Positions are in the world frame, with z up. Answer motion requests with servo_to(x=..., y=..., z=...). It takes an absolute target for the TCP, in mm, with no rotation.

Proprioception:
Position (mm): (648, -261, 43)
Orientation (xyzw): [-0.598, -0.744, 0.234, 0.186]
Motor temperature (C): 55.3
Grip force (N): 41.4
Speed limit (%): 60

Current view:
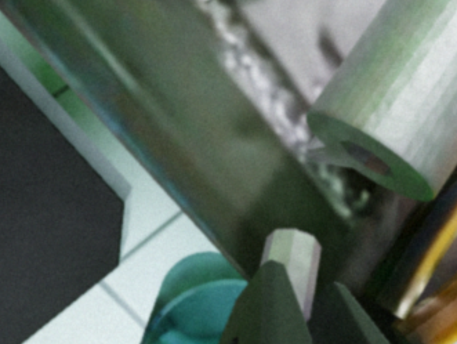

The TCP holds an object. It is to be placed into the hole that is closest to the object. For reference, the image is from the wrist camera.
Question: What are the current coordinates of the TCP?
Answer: (648, -261, 43)
